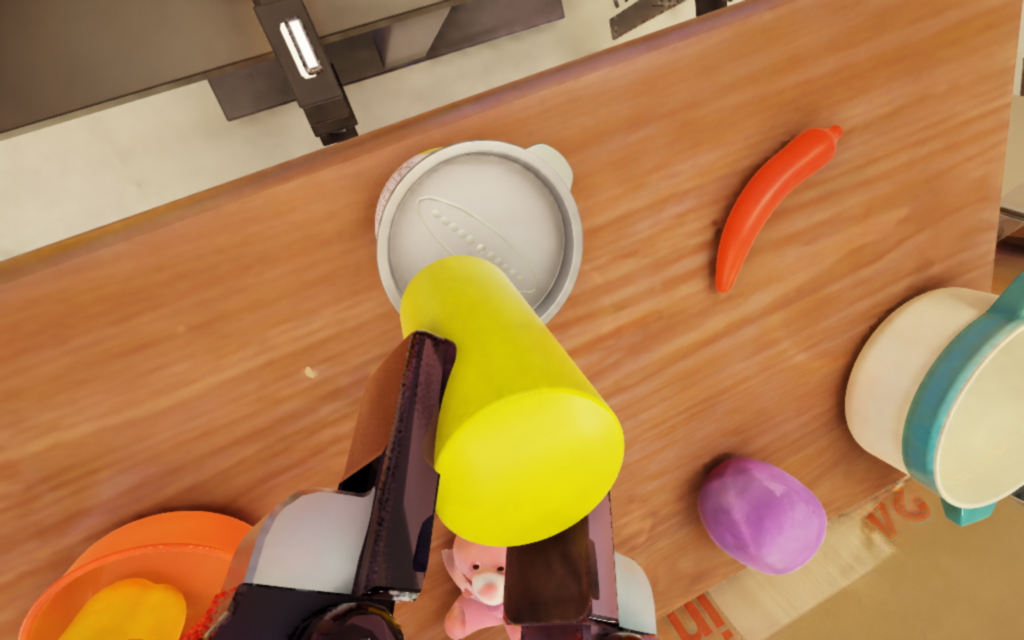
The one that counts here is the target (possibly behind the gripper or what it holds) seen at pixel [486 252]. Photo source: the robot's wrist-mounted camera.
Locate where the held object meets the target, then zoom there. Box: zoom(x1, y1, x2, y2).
zoom(210, 40, 700, 530)
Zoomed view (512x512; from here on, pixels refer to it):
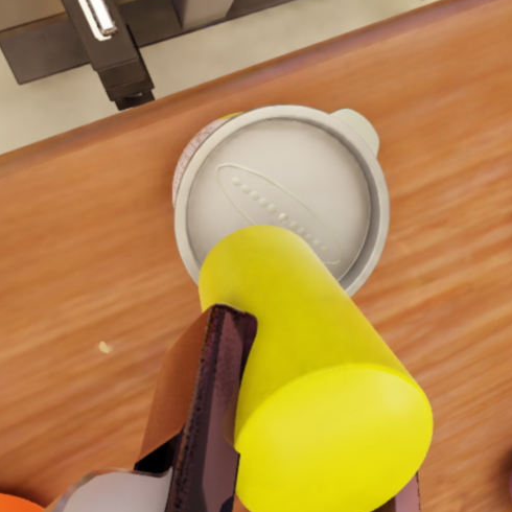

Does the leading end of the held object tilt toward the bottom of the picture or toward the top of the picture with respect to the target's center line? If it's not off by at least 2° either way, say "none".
up

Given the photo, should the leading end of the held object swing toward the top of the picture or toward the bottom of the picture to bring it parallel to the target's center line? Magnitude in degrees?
7° down

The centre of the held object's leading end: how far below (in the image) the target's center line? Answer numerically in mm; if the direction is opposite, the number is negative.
8.8

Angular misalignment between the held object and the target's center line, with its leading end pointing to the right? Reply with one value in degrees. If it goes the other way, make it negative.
1
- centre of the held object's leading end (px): [260, 282]
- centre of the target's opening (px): [289, 222]
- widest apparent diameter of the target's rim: 199 px
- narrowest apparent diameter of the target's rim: 190 px
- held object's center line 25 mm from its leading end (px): [282, 333]
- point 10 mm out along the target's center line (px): [297, 229]
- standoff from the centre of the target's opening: 28.1 mm
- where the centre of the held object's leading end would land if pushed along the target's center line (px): [242, 254]
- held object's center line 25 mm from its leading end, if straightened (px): [284, 320]
